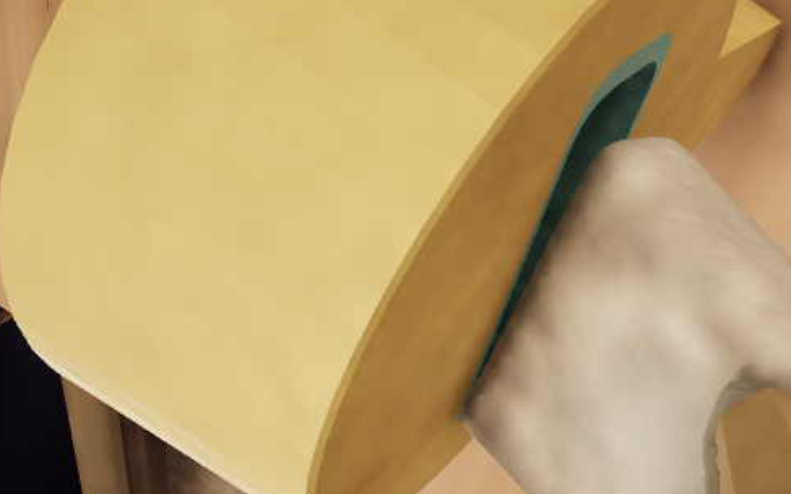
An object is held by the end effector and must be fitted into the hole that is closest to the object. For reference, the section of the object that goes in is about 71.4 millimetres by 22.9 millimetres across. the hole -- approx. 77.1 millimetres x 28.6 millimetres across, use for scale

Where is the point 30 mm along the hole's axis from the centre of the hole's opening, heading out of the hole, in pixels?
(688, 339)

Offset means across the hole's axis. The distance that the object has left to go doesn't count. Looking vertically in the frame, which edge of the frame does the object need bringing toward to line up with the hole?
The top edge

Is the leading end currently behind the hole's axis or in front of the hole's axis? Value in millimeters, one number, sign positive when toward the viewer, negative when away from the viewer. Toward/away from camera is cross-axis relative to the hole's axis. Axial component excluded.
0.9

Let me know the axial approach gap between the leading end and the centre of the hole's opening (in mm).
2.8

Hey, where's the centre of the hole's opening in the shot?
(554, 249)

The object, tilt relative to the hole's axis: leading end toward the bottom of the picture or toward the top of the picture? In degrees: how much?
12° up

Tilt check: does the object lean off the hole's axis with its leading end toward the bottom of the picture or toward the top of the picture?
up

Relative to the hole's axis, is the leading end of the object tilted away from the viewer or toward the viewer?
away

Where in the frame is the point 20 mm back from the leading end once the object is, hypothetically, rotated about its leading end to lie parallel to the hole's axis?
(641, 340)

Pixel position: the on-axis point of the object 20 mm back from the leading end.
(620, 356)

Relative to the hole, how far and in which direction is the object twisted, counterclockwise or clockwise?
It's twisted 5° clockwise.

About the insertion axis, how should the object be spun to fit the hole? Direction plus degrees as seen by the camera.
CCW 5°
